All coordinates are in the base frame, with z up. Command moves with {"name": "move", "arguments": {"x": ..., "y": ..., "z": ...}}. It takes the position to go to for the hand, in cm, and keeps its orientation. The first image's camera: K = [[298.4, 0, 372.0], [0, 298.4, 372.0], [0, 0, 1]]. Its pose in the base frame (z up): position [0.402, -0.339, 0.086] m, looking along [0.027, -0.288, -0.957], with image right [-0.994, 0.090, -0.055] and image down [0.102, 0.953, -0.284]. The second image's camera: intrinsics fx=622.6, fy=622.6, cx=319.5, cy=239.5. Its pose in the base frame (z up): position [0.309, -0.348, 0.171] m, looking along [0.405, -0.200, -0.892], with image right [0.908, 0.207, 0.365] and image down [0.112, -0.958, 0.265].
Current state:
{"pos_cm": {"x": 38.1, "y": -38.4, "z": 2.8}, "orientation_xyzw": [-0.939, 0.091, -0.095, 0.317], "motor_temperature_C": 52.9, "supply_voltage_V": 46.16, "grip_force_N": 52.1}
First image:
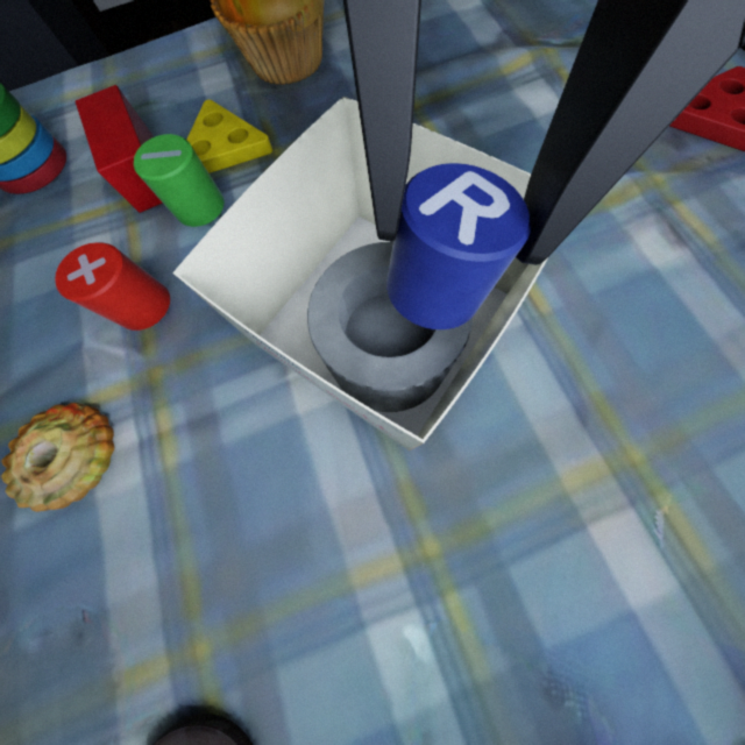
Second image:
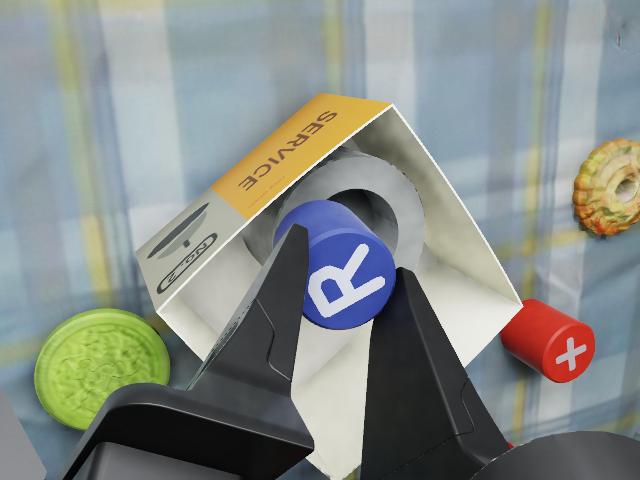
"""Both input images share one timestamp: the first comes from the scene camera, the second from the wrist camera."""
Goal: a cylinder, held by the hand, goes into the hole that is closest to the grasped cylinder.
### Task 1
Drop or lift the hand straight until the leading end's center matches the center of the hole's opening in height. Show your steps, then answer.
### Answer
Now at {"x": 38.1, "y": -38.4, "z": 2.8}
Move by {"x": 0.0, "y": 0.0, "z": -0.6}
x: 38.1 + 0.0 = 38.1
y: -38.4 + 0.0 = -38.4
z: 2.8 - 0.6 = 2.2
So: {"name": "move", "arguments": {"x": 38.1, "y": -38.4, "z": 2.2}}

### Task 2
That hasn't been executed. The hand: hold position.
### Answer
{"name": "move", "arguments": {"x": 38.1, "y": -38.4, "z": 2.8}}
